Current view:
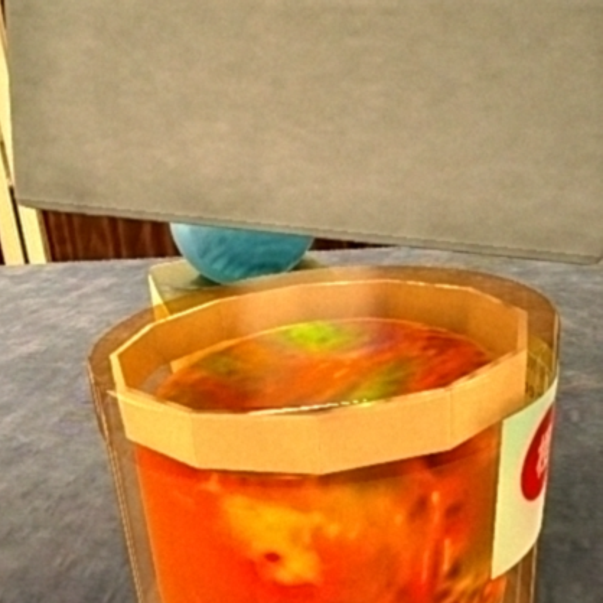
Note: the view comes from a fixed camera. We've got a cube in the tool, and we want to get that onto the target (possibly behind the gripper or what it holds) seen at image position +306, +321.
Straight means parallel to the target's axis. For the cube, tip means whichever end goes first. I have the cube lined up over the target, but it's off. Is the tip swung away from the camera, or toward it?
Away from the camera.
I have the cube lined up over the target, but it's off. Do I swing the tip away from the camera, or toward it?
Toward the camera.
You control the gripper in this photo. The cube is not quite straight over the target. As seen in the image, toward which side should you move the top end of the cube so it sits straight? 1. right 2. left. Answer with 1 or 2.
2
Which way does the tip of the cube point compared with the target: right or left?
Left
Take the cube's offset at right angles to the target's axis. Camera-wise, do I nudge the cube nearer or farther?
farther
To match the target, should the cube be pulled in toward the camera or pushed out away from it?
Pushed out
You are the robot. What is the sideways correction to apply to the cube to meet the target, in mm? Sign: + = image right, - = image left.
-2 mm
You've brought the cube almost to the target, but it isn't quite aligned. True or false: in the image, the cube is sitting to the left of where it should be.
False
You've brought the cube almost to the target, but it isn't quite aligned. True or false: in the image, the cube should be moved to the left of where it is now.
True
